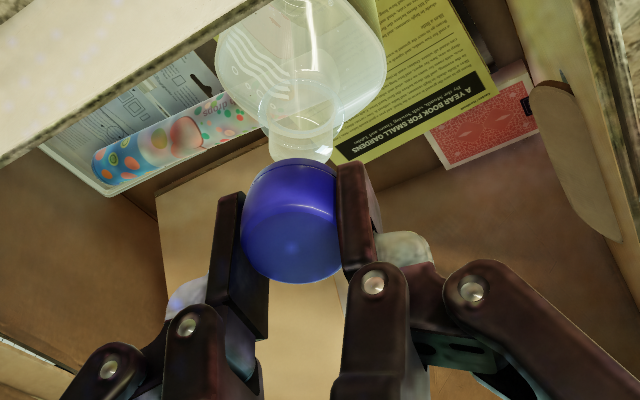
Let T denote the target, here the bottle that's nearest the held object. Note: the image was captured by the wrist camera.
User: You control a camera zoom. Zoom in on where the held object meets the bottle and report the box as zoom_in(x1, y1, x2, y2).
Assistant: zoom_in(180, 0, 500, 320)
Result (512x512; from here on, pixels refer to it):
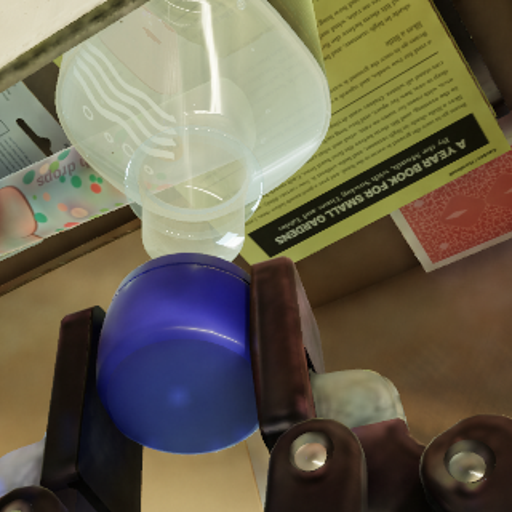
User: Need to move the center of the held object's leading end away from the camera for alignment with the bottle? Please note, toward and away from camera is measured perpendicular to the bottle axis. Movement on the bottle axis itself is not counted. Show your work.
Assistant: Leading end at [190, 315], bottle at [193, 238]
Gap along the axis ≈ 36.2 mm
Pushed straight on, it lands at [192, 189]
Its miss has a component of 48.6 px towards the camera
Scale that way ≈ 3.56 px/mm
Offset = 48.6 / 3.56 = 13.7 mm
So: Yes
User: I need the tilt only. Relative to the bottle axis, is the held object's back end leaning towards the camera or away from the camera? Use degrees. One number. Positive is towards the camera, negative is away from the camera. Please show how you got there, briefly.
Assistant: Leading end at [190, 315]
20 mm back along its center line: [186, 392]
If it were straight, that would be at [189, 404]
The difference has a component of 11.0 px towards the camera
At about 3.73 px/mm, that's 11.0 / 3.73 = 2.9 mm
Its back end leans asin(2.9 / 20) = 8° that way, so its leading end points away from the camera
So: +8
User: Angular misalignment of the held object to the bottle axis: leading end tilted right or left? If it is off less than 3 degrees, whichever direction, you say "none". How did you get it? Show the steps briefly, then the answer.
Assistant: Leading end at [190, 315]
20 mm back along its center line: [186, 392]
If it were straight, that would be at [189, 404]
The difference has a component of 2.6 px left
At about 6.14 px/mm, that's 2.6 / 6.14 = 0.4 mm
Its back end leans asin(0.4 / 20) = 1° that way, so its leading end points right
So: none
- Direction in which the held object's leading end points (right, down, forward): [0.00, -0.63, 0.78]
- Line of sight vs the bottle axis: 42 degrees
